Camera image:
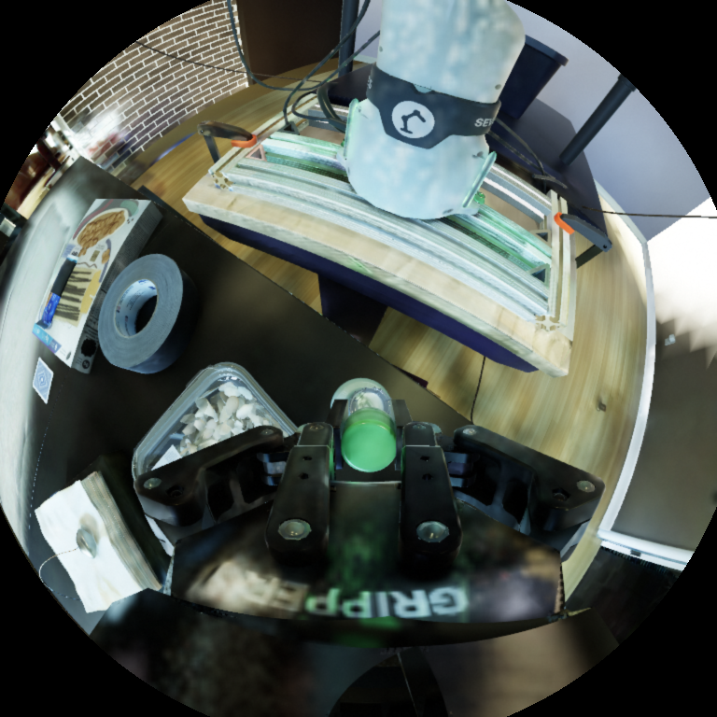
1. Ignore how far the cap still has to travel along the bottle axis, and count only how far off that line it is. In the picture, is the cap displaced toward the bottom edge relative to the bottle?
Yes
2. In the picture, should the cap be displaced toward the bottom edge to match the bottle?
No
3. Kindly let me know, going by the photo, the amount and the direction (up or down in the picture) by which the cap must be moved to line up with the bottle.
Up, 12.4 mm
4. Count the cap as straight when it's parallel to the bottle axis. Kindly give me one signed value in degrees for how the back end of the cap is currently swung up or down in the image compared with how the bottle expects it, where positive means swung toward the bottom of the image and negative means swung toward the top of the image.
+16.1°
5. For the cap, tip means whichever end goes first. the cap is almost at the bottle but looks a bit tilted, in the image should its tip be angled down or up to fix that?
its tip should be angled down.
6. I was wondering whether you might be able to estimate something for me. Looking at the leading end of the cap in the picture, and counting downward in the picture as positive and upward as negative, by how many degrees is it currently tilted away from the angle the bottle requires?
-16.1°
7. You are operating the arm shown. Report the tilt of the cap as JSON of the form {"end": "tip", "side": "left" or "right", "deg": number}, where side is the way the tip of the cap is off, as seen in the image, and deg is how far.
{"end": "tip", "side": "right", "deg": 7.5}
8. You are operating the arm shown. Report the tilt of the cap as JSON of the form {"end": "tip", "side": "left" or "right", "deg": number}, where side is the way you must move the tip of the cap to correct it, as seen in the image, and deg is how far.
{"end": "tip", "side": "left", "deg": 7.5}
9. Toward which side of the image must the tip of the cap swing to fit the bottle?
Left
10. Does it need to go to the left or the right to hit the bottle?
right
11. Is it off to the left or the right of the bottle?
left
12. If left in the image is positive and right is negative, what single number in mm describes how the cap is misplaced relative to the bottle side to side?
+3.3 mm
